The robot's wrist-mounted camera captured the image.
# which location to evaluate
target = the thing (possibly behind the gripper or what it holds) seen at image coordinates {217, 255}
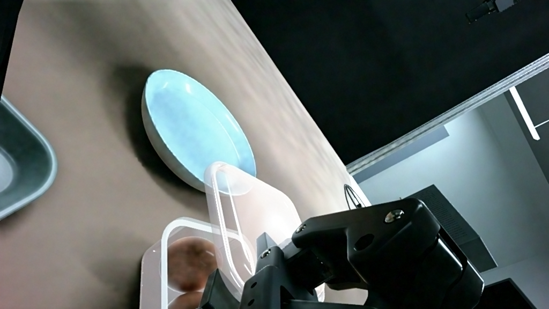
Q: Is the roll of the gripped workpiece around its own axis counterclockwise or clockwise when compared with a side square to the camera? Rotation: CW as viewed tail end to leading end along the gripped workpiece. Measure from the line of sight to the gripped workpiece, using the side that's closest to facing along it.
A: clockwise

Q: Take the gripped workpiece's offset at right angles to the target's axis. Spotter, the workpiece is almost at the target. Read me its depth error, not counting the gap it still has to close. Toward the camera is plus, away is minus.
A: -7 mm

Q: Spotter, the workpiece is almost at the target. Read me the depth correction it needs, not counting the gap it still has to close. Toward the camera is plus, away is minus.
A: +7 mm

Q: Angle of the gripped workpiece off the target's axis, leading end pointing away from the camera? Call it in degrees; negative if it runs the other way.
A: 0
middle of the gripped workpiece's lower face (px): [264, 234]
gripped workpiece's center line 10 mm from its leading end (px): [274, 226]
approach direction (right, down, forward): [-0.80, 0.51, 0.32]
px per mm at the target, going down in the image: 1.4
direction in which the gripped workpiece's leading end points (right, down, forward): [-0.75, 0.59, 0.29]
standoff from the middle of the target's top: 40 mm
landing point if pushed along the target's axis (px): [223, 255]
